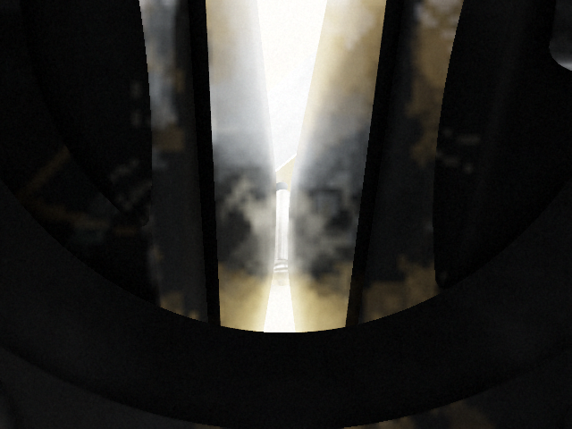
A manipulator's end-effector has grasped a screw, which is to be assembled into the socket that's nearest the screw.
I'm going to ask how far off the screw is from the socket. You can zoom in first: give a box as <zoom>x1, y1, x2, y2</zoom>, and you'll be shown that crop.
<zoom>240, 150, 370, 280</zoom>
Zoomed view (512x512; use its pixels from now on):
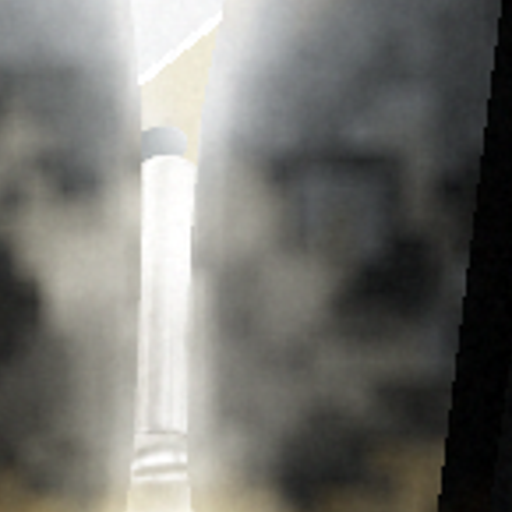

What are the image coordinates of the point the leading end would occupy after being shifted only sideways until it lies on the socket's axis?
[158, 174]

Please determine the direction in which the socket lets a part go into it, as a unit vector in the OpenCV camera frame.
[-0.43, -0.74, 0.52]

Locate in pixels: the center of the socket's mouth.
[147, 157]

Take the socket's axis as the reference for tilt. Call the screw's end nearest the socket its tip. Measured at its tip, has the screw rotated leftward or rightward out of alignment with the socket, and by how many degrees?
Rightward, 25°

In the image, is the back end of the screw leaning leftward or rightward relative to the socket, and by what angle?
Leftward, 25°

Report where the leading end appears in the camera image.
[167, 172]

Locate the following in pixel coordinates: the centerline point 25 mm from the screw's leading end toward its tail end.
[159, 461]

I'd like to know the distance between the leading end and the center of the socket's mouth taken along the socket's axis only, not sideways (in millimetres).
2.0 mm

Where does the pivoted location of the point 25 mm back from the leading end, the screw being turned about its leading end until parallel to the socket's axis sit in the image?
[322, 429]

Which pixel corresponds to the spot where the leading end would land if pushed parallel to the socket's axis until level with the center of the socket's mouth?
[157, 154]
